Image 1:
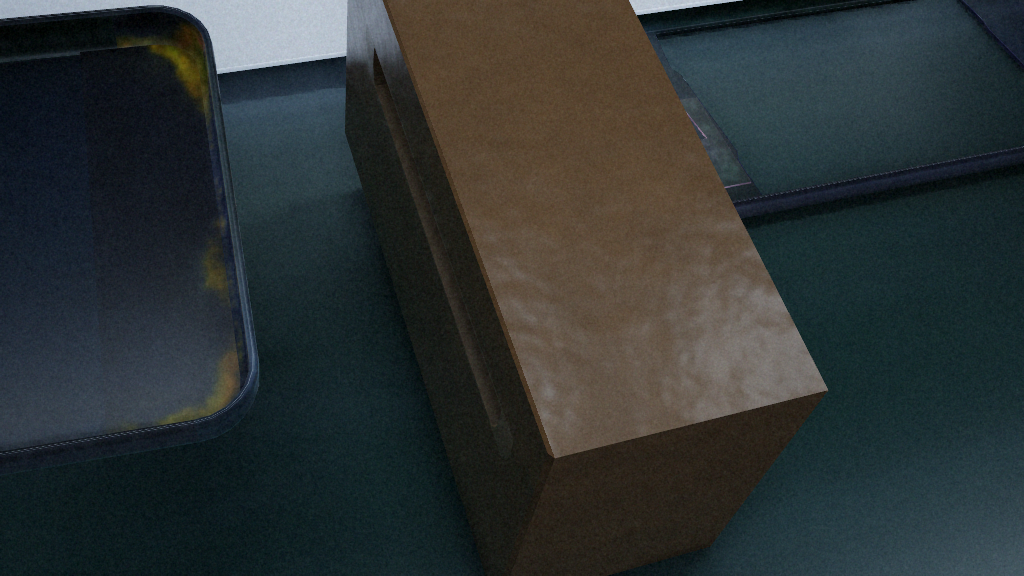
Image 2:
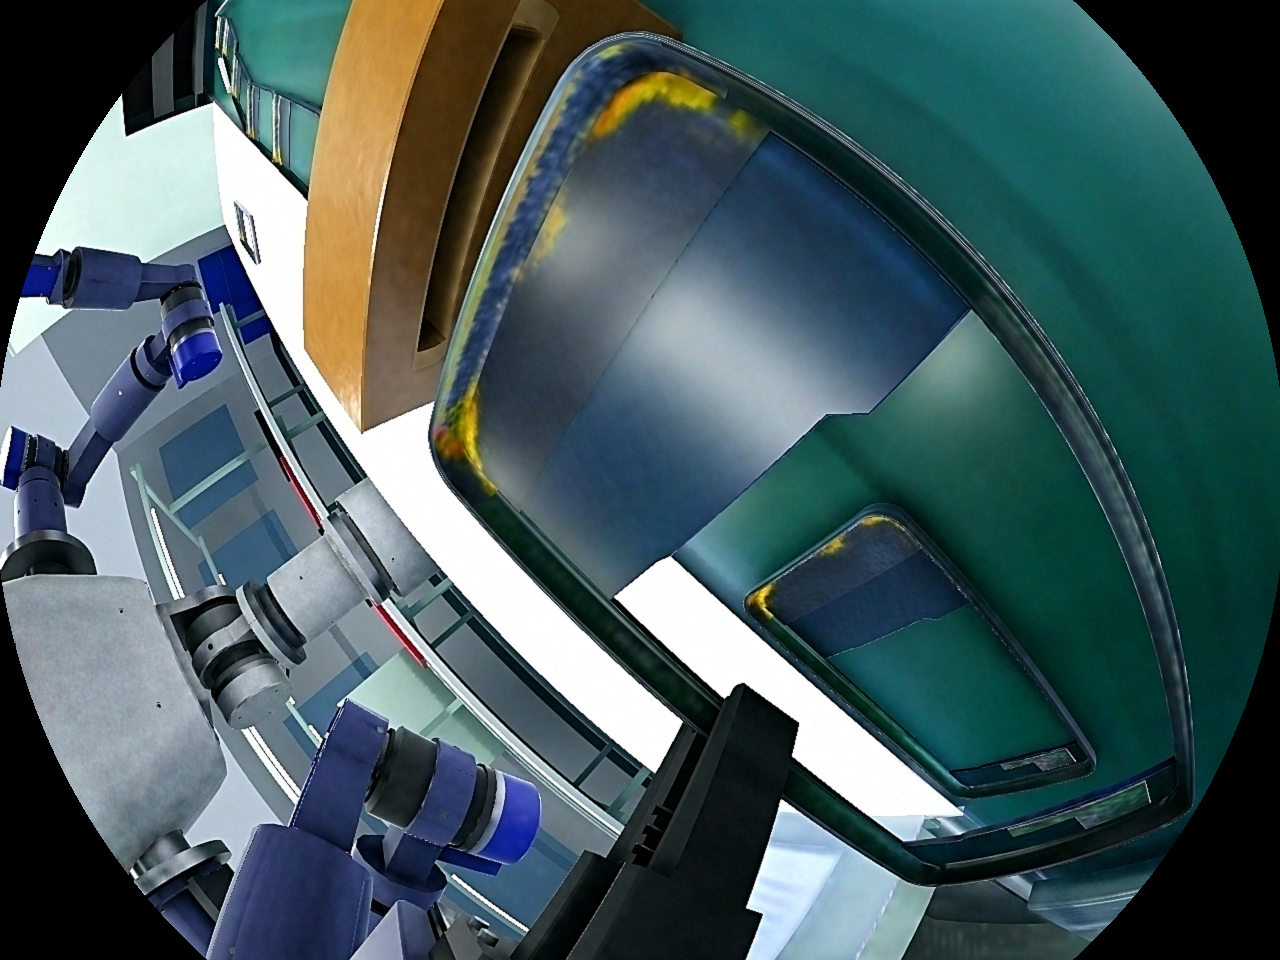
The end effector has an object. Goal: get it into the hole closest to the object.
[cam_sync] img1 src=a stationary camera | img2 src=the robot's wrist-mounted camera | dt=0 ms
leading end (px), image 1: (235, 197)
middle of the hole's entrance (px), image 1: (429, 226)
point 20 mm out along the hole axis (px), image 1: (315, 247)
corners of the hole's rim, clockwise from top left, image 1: (374, 45), (501, 409), (494, 435), (372, 78)
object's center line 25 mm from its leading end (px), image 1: (64, 219)
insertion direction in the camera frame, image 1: [0.94, -0.19, 0.27]
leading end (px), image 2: (486, 281)
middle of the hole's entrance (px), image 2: (465, 202)
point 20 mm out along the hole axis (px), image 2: (523, 240)
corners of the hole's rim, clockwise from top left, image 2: (514, 20), (549, 32), (445, 343), (416, 353)
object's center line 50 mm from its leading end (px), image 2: (756, 537)
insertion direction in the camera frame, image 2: [-0.73, -0.67, 0.14]
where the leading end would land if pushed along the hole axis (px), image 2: (388, 204)
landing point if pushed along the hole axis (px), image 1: (439, 163)

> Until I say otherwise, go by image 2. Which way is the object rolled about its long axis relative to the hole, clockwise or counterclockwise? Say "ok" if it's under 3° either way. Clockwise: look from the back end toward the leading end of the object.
ok

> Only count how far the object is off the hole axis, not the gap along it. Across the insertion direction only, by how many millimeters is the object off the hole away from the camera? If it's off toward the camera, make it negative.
-15.9 mm

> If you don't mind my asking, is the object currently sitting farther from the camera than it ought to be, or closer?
closer

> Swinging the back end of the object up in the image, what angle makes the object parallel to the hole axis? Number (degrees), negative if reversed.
3

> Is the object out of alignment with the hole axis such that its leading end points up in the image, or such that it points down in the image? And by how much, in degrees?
up, 3°

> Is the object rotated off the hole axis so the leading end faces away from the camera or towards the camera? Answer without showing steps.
towards

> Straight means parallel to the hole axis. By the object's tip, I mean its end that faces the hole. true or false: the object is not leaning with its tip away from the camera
true

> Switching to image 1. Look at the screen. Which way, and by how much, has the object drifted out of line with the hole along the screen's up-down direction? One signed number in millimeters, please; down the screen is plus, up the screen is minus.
-10.0 mm

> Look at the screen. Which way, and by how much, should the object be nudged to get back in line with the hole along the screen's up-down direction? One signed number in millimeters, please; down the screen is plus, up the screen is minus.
+10.0 mm
